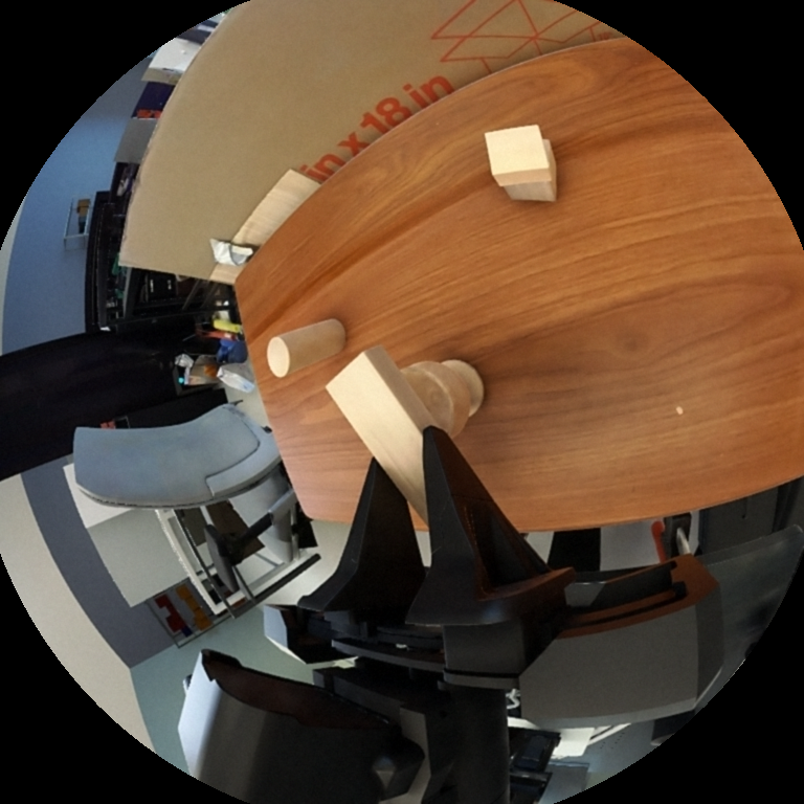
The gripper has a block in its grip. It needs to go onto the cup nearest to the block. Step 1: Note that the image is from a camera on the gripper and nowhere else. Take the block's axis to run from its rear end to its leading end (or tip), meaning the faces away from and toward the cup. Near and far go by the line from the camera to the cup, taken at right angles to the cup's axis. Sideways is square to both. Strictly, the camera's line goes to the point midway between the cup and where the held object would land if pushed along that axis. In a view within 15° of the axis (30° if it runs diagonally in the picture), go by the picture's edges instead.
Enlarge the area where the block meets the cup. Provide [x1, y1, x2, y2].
[260, 280, 590, 610]
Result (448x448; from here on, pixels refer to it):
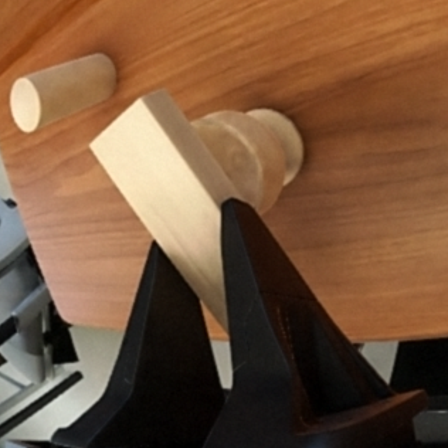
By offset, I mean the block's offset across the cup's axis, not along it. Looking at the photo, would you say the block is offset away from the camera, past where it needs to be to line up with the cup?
No
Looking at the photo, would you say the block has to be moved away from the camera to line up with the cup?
Yes
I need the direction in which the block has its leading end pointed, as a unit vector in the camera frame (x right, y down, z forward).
[0.46, -0.36, 0.81]
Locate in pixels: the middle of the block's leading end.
[213, 218]
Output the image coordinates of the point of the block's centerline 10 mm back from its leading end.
[200, 233]
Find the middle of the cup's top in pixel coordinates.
[208, 178]
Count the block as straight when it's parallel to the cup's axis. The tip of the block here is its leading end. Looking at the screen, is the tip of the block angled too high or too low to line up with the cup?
Too high
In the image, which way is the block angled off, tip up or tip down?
Tip up
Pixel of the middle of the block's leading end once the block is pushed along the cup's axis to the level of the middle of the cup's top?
[238, 201]
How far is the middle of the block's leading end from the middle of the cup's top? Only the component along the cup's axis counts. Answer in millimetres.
19 mm
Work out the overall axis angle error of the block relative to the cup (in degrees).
9
